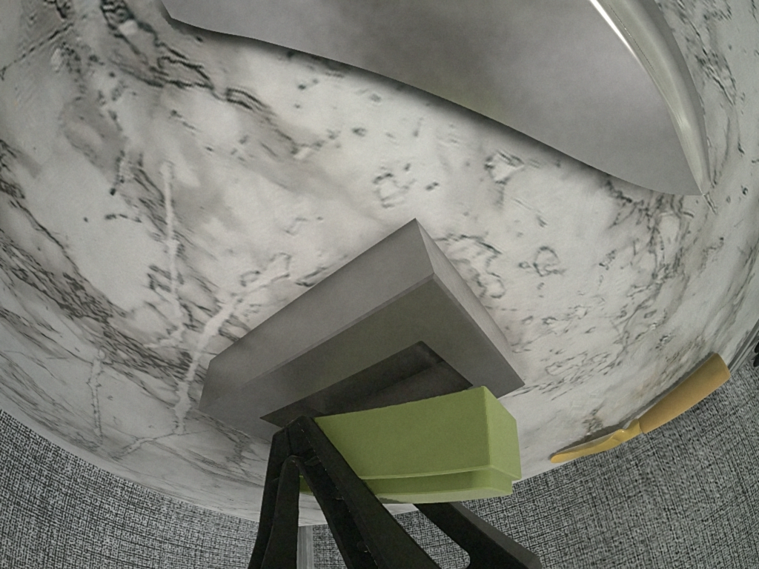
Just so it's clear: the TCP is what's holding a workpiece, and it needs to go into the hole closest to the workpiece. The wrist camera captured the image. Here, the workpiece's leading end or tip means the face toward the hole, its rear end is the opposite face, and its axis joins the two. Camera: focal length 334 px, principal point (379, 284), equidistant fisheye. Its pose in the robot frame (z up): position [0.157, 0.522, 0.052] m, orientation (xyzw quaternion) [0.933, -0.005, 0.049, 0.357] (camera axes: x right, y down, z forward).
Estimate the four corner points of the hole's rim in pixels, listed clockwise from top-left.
(258, 417), (421, 340), (473, 385), (325, 444)
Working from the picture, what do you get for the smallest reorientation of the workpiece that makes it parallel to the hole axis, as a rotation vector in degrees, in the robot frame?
[-7, 9, 0]
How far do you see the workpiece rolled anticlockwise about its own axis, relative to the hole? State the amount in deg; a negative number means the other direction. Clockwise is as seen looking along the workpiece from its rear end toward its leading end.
-3
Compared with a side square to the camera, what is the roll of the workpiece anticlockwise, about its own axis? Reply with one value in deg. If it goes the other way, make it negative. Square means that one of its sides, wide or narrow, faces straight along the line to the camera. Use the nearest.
31
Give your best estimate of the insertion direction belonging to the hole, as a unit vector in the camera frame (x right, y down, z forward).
[-0.09, -0.67, 0.74]
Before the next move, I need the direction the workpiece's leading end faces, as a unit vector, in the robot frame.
[0.15, 0.12, -0.98]
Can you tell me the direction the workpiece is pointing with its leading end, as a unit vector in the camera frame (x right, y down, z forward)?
[0.06, -0.75, 0.66]
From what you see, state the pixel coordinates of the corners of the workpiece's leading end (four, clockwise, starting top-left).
(291, 419), (484, 384), (516, 419), (351, 445)
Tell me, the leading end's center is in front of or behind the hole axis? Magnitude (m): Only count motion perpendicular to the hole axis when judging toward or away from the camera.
in front, 0.0005 m
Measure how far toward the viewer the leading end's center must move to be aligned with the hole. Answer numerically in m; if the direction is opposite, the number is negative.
-0.0005
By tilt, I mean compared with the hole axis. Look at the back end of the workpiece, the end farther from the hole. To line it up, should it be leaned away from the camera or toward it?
Toward it
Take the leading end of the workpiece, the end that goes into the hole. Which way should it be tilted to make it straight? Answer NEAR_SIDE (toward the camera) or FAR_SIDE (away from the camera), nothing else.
FAR_SIDE
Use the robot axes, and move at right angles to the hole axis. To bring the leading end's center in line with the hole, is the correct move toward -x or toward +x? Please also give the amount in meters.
-x, 0.0114 m
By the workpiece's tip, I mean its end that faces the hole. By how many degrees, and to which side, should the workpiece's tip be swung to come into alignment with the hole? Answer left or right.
9 degrees, left
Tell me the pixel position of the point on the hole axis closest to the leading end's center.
(363, 429)
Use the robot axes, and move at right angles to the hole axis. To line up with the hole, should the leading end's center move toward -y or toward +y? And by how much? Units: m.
-y, 0.0014 m
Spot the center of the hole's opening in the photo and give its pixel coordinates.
(361, 406)
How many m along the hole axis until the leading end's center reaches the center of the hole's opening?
0.0081 m
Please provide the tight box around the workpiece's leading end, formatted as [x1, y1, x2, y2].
[291, 384, 516, 445]
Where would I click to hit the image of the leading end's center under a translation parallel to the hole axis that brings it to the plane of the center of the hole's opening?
(397, 402)
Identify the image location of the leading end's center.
(401, 424)
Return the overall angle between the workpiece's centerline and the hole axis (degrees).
11°
